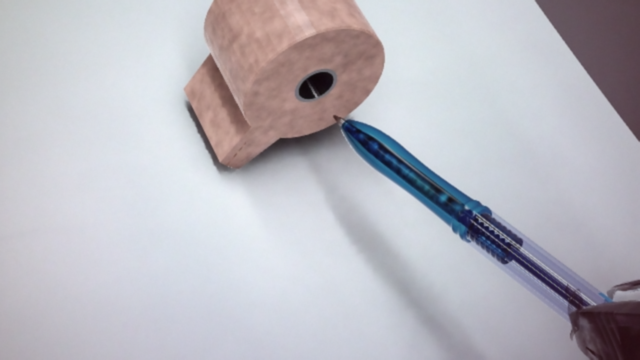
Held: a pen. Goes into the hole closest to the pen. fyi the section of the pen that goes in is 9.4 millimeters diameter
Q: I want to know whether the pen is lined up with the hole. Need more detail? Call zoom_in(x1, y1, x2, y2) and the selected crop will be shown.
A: zoom_in(230, 40, 440, 250)
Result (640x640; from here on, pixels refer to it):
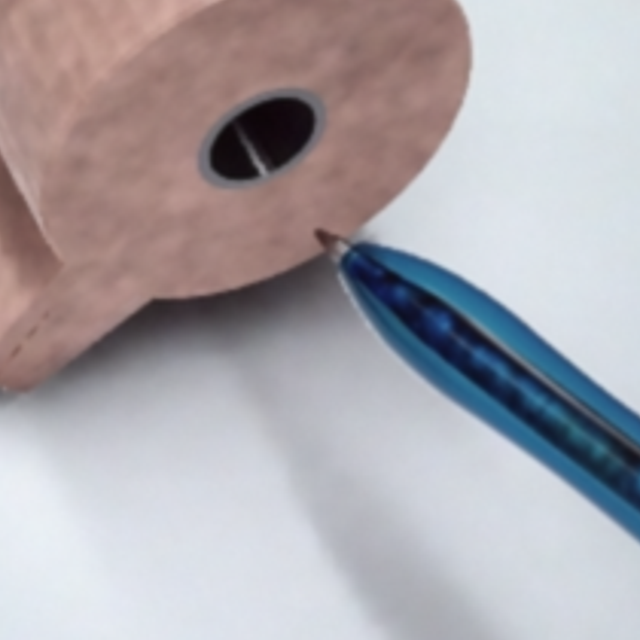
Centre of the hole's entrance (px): (262, 139)
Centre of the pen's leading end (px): (315, 231)
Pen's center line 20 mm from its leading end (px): (461, 342)
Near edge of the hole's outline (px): (245, 109)
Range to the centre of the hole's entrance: 33.1 cm
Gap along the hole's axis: 11.6 mm
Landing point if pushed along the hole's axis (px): (263, 141)

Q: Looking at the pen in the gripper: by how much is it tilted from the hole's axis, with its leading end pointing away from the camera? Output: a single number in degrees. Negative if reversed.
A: 4

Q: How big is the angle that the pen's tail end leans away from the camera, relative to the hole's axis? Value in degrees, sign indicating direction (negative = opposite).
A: -4

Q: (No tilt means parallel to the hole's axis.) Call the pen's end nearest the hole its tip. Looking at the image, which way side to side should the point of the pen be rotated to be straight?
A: Right

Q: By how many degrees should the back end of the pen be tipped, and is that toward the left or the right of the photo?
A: 18°, toward the left.
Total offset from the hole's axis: 0.3 mm
